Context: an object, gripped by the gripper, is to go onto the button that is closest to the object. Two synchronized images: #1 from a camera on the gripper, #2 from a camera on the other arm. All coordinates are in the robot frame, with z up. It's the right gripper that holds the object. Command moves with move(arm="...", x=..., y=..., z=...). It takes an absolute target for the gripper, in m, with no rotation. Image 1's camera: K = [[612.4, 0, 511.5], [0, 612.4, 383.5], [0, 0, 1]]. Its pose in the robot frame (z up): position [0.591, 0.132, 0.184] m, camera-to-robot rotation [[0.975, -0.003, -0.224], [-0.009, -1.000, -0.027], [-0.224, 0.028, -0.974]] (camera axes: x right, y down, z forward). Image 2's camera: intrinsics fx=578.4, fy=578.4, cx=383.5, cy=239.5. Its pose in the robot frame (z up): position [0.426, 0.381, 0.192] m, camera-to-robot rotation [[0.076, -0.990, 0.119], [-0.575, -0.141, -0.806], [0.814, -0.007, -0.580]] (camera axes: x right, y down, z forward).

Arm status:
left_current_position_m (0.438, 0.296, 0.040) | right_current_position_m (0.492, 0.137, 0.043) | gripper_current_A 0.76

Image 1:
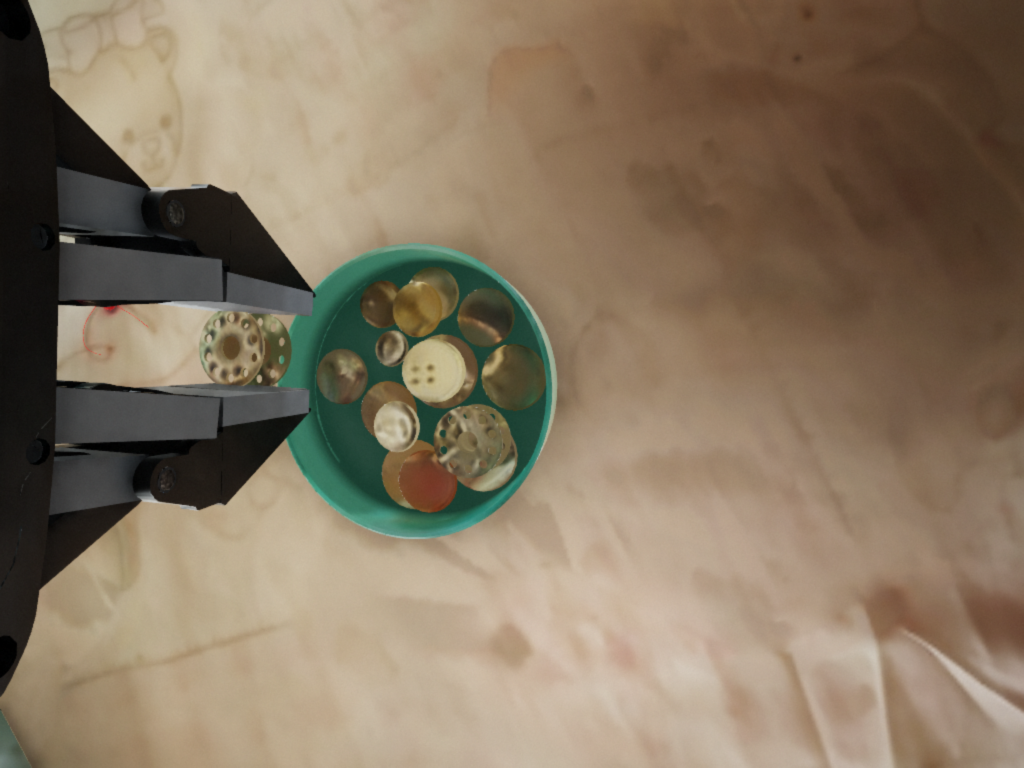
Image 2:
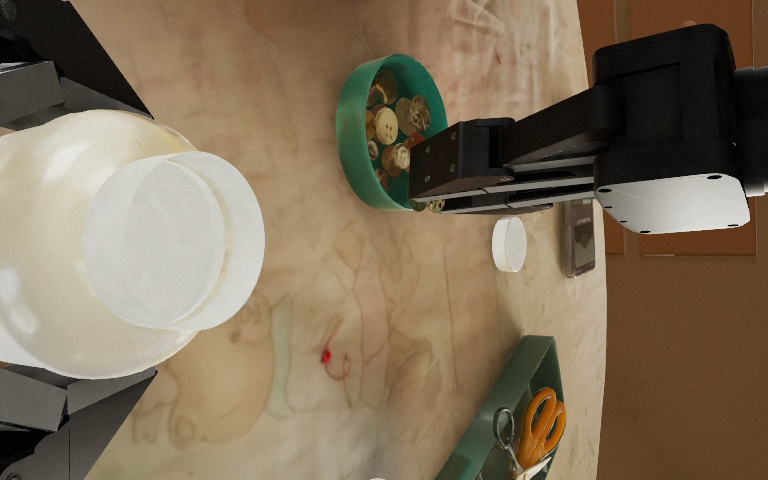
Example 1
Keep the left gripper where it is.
move(arm="left", x=0.438, y=0.296, z=0.040)
